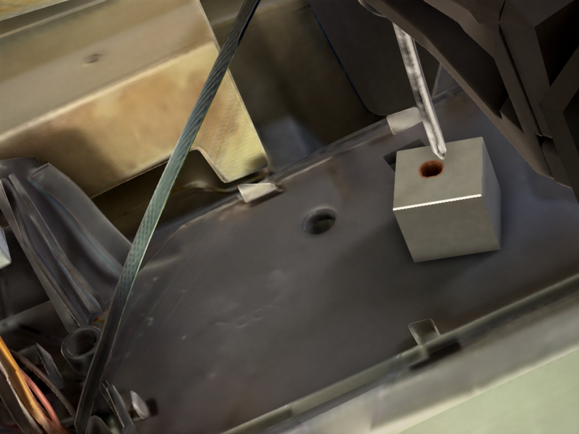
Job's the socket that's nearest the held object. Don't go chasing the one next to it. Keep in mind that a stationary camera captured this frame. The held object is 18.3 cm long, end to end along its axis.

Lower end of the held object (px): (442, 158)
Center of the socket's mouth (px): (431, 169)
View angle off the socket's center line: 47°
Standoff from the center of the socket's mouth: 2.9 mm
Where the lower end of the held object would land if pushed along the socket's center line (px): (444, 164)
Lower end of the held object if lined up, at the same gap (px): (428, 162)
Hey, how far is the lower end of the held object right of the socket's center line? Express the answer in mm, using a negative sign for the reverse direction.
+4.5
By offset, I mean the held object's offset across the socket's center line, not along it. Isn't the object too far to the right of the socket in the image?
Yes
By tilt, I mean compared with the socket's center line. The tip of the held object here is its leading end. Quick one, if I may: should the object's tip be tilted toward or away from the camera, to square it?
Toward
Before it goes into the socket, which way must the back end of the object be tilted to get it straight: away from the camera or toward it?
The back end must be tilted 15° away from the camera.
